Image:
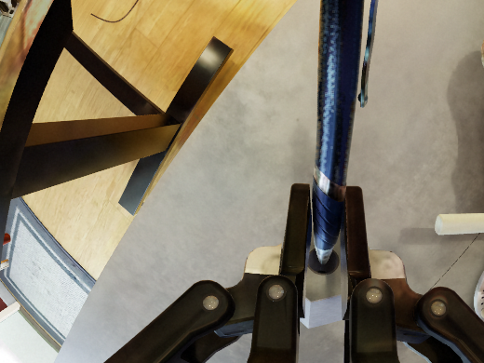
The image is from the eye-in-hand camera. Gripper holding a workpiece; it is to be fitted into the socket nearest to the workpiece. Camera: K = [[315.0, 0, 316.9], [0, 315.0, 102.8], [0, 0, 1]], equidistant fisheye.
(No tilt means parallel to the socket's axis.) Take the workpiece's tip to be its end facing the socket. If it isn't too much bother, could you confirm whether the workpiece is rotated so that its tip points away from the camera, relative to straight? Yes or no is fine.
No

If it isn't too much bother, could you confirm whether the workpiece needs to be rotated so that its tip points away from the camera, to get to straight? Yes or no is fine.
Yes

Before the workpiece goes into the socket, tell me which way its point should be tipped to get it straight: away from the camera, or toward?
Away

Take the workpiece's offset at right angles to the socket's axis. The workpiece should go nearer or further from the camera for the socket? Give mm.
Further, 1.6 mm.

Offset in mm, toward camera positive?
1.6 mm
